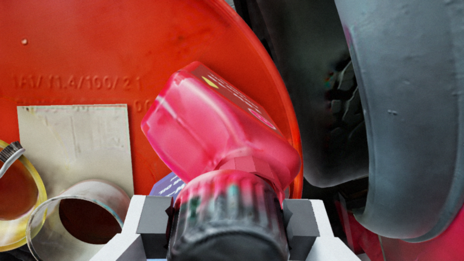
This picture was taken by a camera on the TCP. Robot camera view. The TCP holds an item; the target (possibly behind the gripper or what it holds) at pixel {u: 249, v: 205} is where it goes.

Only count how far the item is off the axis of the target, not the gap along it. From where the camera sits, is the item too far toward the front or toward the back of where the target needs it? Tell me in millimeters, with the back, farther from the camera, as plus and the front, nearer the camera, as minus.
-13.4 mm

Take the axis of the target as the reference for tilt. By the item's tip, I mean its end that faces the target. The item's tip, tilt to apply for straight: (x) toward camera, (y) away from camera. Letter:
y
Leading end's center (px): (227, 214)
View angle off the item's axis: 41°
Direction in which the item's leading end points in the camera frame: [-0.03, -0.42, 0.90]
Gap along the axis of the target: 27.1 mm
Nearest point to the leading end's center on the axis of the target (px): (255, 238)
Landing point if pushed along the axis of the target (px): (225, 185)
